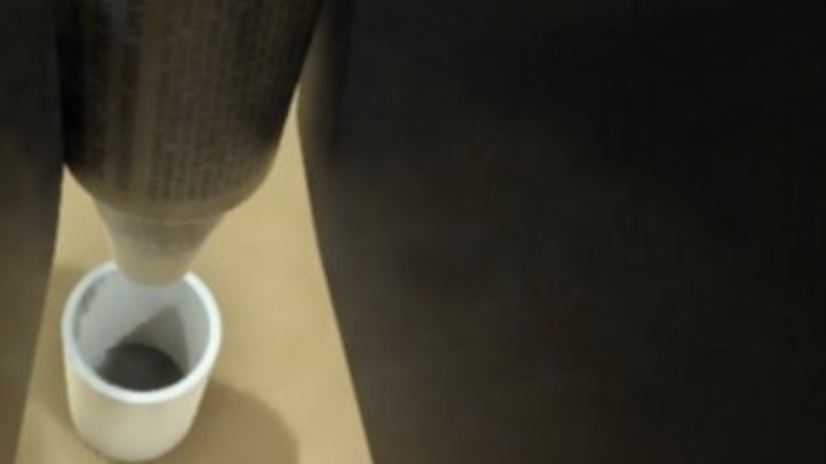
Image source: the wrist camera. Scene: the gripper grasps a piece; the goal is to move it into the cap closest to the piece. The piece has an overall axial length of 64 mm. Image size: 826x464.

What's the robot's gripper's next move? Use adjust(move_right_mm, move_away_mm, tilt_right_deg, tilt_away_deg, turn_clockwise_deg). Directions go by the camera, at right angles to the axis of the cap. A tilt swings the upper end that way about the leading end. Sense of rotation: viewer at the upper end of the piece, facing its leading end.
adjust(0.0, 1.6, 0, -5, 0)
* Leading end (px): (153, 254)
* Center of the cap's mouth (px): (142, 326)
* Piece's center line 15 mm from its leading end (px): (168, 140)
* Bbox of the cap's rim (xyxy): [73, 265, 209, 390]
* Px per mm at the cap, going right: 10.6
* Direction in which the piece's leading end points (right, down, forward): [-0.09, 0.64, 0.77]

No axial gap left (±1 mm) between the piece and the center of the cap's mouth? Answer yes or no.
No
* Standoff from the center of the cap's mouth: 1.72 cm
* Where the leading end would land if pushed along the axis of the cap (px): (140, 341)
